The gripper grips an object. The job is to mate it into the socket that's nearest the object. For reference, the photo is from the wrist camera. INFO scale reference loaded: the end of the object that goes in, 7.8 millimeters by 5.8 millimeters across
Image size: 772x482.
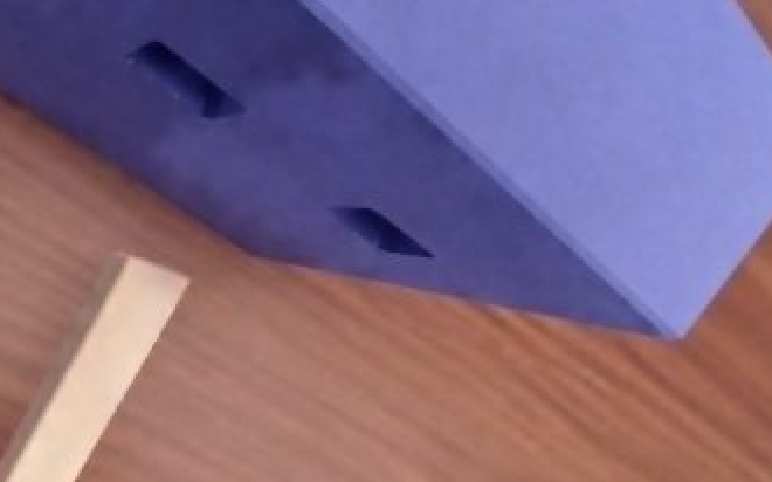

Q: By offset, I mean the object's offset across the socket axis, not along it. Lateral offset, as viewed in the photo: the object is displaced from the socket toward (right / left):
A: Right

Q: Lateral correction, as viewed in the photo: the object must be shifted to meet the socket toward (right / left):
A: Left

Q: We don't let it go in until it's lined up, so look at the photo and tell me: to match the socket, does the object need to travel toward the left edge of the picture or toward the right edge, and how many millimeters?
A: Toward the left edge, 6.5 mm

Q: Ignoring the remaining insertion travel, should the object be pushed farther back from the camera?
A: Yes.

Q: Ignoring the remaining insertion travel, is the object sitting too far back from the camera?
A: No.
